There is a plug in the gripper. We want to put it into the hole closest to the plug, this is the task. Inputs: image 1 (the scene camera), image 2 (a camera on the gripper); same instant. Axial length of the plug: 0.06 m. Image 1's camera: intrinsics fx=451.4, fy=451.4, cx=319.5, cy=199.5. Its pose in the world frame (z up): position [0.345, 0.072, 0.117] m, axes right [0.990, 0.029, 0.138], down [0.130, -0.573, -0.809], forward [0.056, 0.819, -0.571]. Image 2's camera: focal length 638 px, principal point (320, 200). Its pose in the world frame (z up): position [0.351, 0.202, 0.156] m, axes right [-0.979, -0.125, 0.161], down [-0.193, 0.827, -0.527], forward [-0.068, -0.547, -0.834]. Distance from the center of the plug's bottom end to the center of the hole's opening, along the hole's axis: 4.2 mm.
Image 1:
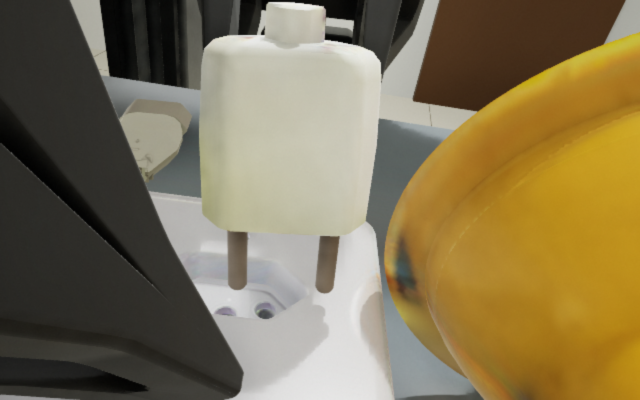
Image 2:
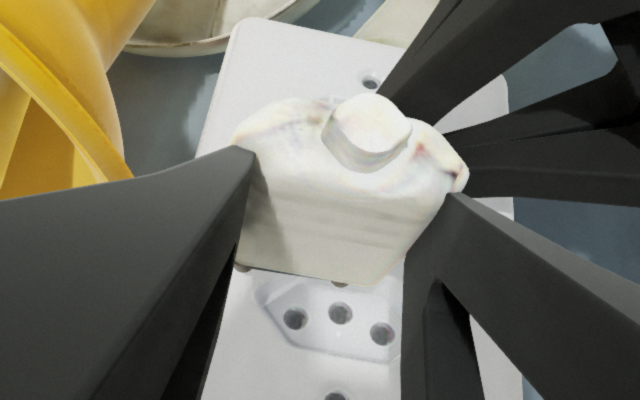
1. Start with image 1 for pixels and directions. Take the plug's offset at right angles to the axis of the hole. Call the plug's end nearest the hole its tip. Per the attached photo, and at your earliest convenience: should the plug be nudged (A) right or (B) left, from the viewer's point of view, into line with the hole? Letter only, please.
B
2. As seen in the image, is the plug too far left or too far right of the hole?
Too far right
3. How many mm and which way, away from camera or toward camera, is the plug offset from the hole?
5 mm toward the camera.
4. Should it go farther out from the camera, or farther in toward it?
Farther out from the camera, 5 mm.
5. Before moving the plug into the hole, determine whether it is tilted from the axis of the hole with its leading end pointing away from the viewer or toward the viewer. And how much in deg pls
toward, 8°
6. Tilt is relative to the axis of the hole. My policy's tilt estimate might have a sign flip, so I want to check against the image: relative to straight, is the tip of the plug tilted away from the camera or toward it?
The tip is tilted toward the camera.
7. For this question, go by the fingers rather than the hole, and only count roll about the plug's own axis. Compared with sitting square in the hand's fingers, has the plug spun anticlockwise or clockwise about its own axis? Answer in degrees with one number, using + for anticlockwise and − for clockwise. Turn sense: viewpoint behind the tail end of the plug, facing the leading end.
3
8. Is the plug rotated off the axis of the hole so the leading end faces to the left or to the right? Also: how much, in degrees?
right, 3°
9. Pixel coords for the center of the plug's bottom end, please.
(281, 288)
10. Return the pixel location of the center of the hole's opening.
(229, 282)
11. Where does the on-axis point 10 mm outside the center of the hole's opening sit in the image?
(230, 251)
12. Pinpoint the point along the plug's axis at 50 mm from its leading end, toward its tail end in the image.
(293, 66)
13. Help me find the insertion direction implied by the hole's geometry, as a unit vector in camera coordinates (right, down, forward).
[-0.14, 0.81, 0.57]
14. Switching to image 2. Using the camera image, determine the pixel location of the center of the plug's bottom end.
(291, 271)
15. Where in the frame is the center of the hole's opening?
(346, 310)
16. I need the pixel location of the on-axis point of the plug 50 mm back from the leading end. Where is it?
(352, 159)
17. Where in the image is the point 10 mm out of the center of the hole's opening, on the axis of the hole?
(356, 290)
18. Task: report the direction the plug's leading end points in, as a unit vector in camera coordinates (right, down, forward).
[-0.20, 0.40, 0.90]
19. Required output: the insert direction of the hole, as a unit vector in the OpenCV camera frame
[-0.16, 0.53, 0.83]
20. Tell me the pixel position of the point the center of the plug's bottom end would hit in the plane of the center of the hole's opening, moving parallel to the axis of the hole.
(288, 280)
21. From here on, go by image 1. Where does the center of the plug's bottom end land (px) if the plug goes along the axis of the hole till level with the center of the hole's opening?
(279, 301)
